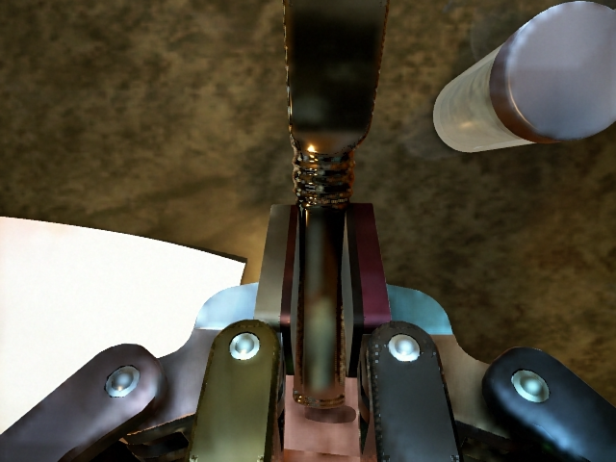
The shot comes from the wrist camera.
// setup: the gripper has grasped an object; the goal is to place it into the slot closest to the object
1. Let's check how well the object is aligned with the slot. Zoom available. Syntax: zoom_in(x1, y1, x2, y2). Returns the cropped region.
zoom_in(170, 172, 460, 462)
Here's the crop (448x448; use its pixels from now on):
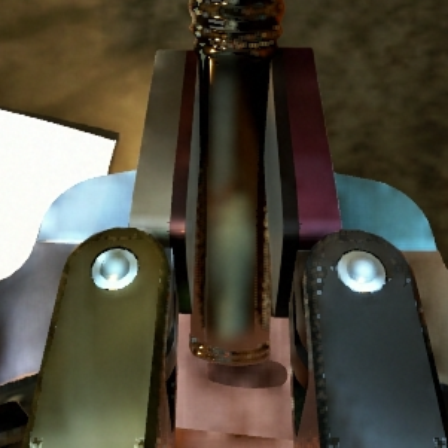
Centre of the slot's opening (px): (246, 371)
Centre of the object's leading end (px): (229, 352)
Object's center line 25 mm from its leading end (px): (230, 297)
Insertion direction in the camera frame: [0.02, 0.89, 0.45]
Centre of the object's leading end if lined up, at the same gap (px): (246, 345)
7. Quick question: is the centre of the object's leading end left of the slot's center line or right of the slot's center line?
Left
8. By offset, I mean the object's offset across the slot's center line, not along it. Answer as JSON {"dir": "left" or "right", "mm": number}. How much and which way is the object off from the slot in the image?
{"dir": "left", "mm": 5}
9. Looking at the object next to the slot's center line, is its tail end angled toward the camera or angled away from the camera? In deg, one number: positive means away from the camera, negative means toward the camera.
-11
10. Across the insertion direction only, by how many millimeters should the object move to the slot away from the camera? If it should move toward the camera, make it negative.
+2 mm
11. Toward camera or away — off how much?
2 mm toward the camera.
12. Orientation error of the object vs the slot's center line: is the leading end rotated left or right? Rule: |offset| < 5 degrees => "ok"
ok
